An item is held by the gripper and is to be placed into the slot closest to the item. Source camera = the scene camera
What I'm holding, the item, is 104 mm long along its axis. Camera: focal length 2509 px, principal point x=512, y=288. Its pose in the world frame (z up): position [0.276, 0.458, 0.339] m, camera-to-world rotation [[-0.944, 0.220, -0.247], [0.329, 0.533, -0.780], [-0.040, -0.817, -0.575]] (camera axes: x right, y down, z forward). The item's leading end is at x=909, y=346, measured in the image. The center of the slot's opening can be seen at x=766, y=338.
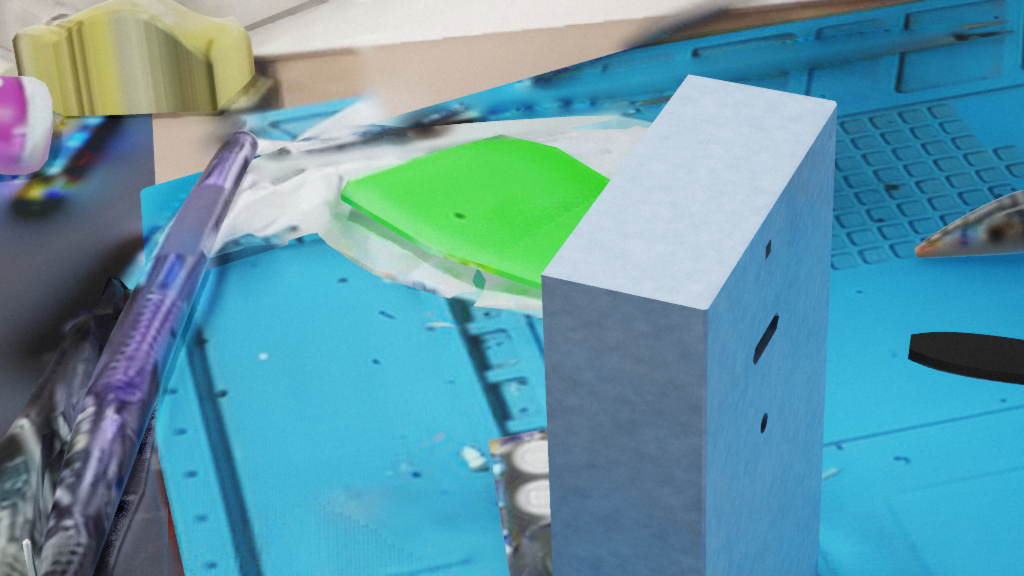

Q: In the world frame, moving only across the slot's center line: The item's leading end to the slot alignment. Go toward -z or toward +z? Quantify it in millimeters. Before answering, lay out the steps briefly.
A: Move toward the bottom of the picture ≈ 3.8 mm, along [0.41, 0.45, -0.79]
Move further from the camera ≈ -1.2 mm, along [-0.54, -0.58, -0.61]
z: 3.8 × -0.79 + -1.2 × -0.61 = -2.3 mm
So: 2.3 mm -z
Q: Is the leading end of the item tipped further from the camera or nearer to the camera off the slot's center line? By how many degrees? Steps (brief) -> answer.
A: If it were straight, the item would be seen about 79° from end-on
It's seen about 90° from end-on
Its rear end leans 90 - 79 = 11° further from the camera, so its leading end points nearer to the camera
So: 11° nearer
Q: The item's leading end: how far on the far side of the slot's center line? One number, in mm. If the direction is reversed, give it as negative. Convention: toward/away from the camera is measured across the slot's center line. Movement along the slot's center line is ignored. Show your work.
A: Leading end at x=909, y=346, slot at x=766, y=338
Gap along the axis ≈ 24.0 mm
Pushed straight in, it lands at x=772, y=317
Its miss has a component of 1.8 px further from the camera
Scale that way ≈ 1.48 px/mm
Offset = 1.8 / 1.48 = 1.2 mm
So: 1.2
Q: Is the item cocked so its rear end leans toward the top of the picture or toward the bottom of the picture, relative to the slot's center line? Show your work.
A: Leading end at x=909, y=346
10 mm back along its center line: x=969, y=354
If it were straight, that would be at x=967, y=359
The difference has a component of 4.7 px toward the top of the picture
At about 6.02 px/mm, that's 4.7 / 6.02 = 0.8 mm
Its rear end leans asin(0.8 / 10) = 5° that way, so its leading end points toward the bottom of the picture
So: up
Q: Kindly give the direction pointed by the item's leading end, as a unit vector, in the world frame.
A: [0.86, -0.51, 0.06]
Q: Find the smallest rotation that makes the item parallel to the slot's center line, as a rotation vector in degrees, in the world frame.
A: [2, 3, -12]
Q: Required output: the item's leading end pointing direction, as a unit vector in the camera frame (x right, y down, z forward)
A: [-0.98, -0.13, 0.15]
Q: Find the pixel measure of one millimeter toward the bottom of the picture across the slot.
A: 5.9
